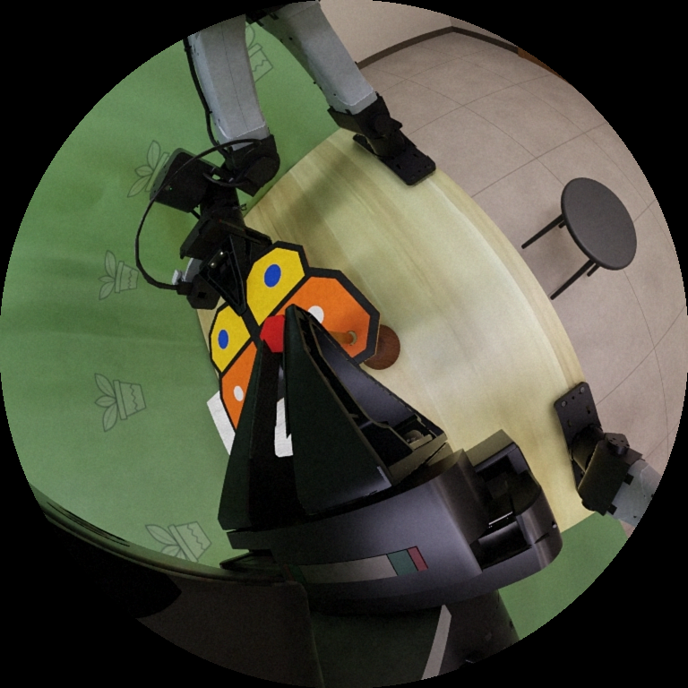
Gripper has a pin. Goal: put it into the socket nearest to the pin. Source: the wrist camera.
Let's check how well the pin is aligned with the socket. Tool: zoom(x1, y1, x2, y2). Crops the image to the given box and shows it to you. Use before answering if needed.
zoom(280, 280, 380, 380)
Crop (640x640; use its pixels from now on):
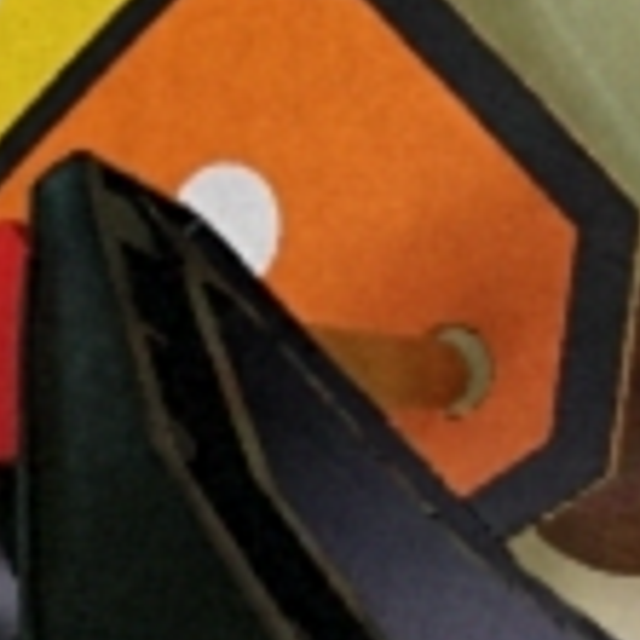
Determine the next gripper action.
Tilt the pin's rear end 4° further from the camera, pivoting on its leading end. Move the pin 0.5 mm toward the top of the picture and 0.7 mm nearer to the camera. Then slide it straight in.
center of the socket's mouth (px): (450, 370)
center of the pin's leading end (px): (441, 375)
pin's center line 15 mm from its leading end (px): (387, 371)
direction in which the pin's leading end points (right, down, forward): [0.39, 0.00, 0.92]
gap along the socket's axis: 0.7 mm
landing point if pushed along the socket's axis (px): (444, 375)
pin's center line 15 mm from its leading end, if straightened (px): (378, 375)
